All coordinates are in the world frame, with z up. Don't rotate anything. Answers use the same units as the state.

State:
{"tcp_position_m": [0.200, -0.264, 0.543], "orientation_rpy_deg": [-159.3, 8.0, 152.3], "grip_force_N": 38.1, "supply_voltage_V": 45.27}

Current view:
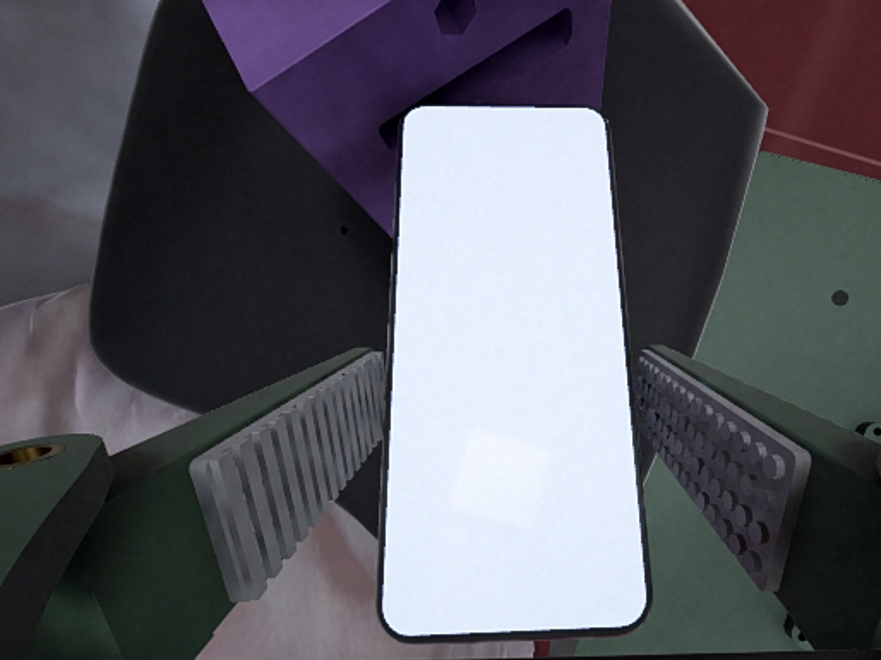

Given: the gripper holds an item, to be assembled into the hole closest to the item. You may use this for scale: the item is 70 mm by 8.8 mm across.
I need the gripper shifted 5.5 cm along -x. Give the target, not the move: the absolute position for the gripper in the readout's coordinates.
[0.145, -0.264, 0.543]
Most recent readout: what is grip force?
38.1 N
